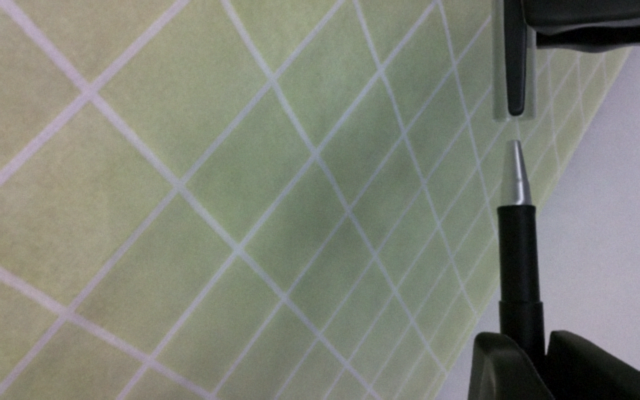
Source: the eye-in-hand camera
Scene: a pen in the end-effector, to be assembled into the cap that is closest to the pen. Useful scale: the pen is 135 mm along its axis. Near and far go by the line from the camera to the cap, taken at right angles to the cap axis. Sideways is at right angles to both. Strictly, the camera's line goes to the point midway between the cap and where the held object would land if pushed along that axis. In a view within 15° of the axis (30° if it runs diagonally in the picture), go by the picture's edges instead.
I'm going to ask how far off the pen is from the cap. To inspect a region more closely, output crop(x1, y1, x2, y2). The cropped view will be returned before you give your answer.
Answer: crop(400, 50, 610, 260)
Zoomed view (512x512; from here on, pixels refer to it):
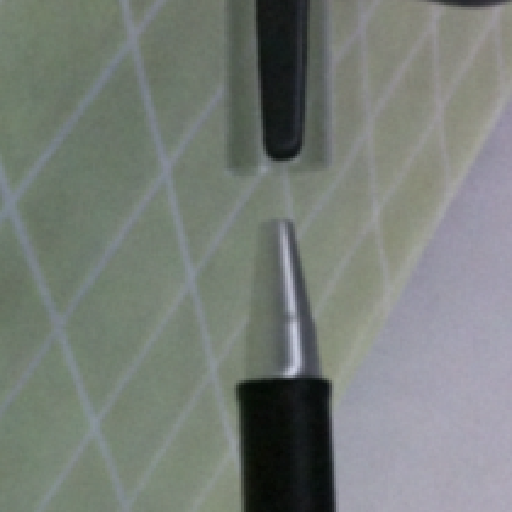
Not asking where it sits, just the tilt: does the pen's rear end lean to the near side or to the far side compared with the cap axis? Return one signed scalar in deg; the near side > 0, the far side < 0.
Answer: 9
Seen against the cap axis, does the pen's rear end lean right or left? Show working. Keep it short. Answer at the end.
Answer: Leading end at (275, 222)
20 mm back along its center line: (284, 431)
If it were straight, that would be at (277, 431)
The difference has a component of 7.8 px right
At about 11.23 px/mm, that's 7.8 / 11.23 = 0.7 mm
Its rear end leans asin(0.7 / 20) = 2° that way, so its leading end points left
So: right
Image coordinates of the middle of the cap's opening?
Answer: (278, 169)
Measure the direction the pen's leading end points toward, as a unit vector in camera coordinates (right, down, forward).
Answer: [0.00, -0.99, 0.12]
